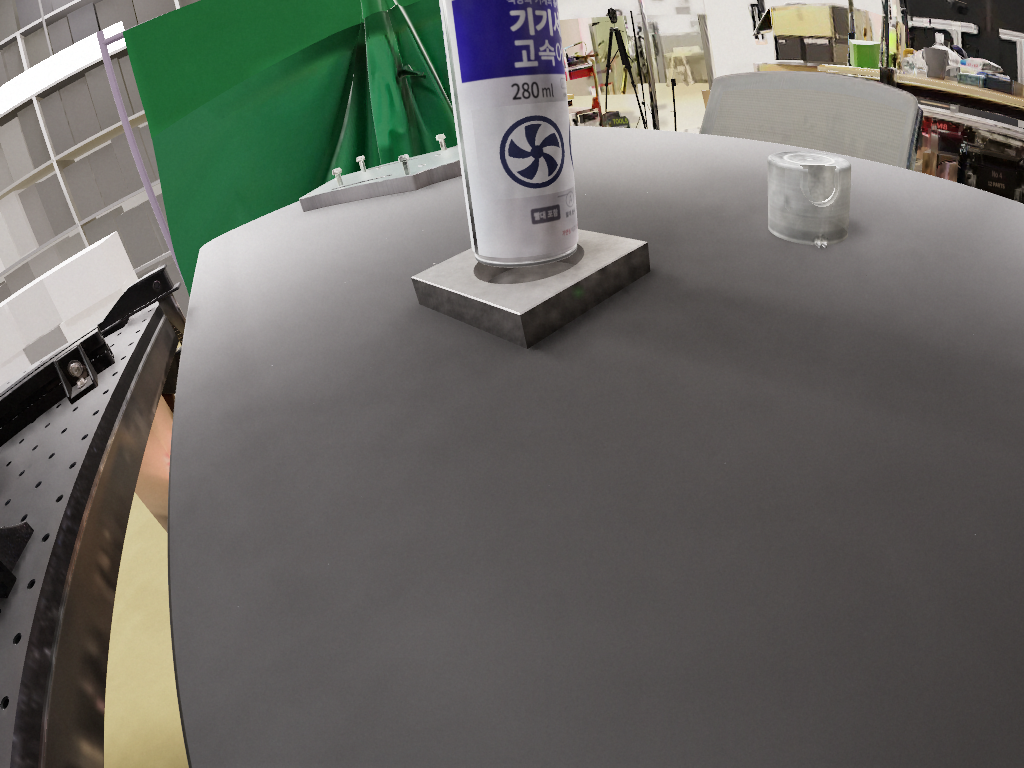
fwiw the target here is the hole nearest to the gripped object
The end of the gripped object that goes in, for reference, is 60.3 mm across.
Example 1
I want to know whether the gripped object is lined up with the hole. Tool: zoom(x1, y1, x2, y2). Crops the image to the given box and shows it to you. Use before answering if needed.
zoom(320, 0, 760, 440)
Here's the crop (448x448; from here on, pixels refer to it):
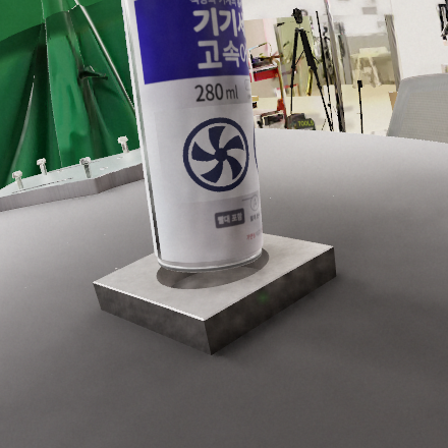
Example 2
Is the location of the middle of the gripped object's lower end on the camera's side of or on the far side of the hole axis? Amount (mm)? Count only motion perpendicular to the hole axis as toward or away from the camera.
0 mm
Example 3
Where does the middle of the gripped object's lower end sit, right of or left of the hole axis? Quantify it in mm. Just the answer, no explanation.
0 mm
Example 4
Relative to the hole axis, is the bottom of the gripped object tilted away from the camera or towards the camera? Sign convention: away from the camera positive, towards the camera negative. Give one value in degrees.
-4
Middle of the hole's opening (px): (212,264)
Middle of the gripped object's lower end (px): (209,256)
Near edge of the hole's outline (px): (216,286)
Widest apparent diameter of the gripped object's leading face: 104 px
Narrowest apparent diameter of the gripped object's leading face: 29 px
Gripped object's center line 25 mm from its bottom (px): (205,212)
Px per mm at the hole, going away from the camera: 0.6
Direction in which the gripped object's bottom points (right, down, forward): [0.11, 0.85, 0.51]
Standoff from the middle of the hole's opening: 5 mm
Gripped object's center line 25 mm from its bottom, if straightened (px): (201,214)
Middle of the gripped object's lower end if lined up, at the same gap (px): (210,255)
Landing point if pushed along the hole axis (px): (211,264)
